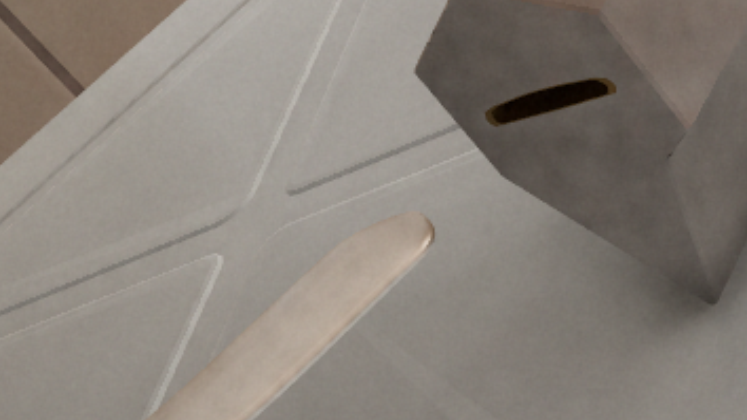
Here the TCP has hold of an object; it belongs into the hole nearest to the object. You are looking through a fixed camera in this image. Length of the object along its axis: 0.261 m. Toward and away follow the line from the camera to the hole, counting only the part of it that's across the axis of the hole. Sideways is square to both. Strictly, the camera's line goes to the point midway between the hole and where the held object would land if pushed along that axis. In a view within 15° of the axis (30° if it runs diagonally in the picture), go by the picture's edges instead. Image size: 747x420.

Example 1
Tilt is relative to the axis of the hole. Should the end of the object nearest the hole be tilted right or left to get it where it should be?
left
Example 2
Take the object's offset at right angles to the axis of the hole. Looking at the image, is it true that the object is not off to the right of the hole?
Yes
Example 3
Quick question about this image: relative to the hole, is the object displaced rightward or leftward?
It's displaced leftward.
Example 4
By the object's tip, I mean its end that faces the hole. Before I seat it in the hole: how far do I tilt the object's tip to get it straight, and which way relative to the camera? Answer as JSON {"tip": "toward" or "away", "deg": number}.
{"tip": "away", "deg": 8}
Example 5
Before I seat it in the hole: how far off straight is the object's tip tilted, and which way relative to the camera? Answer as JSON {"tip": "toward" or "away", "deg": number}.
{"tip": "toward", "deg": 8}
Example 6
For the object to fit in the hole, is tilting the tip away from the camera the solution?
Yes
